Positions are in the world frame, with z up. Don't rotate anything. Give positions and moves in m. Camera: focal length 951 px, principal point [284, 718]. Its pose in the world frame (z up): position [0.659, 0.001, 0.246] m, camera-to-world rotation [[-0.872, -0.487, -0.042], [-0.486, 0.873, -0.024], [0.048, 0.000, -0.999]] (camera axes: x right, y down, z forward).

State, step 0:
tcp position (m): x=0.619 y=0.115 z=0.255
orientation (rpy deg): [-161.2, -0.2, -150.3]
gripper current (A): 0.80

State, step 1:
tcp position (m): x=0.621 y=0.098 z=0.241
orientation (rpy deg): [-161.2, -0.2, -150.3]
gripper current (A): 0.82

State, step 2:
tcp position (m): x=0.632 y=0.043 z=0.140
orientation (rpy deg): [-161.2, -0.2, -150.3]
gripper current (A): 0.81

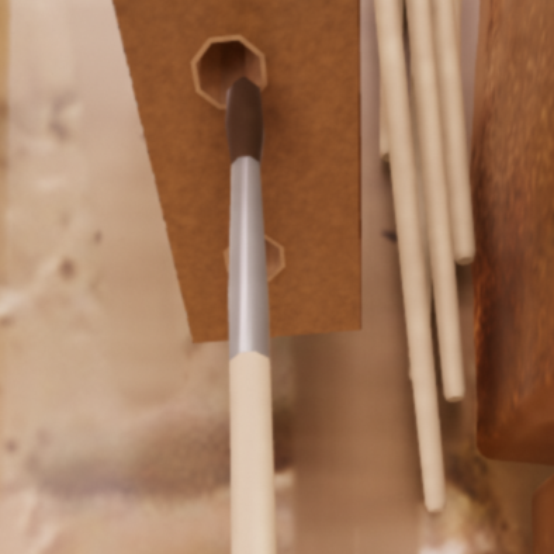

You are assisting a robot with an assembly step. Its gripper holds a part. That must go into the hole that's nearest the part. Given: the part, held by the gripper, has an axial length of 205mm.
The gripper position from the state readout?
x=0.632 y=0.043 z=0.140
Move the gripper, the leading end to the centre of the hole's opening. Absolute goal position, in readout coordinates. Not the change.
x=0.635 y=0.043 z=0.139
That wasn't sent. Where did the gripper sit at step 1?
x=0.621 y=0.098 z=0.241
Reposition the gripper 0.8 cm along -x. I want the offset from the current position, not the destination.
x=-0.008 y=0.000 z=0.000
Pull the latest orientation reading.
[-161.2, -0.2, -150.3]
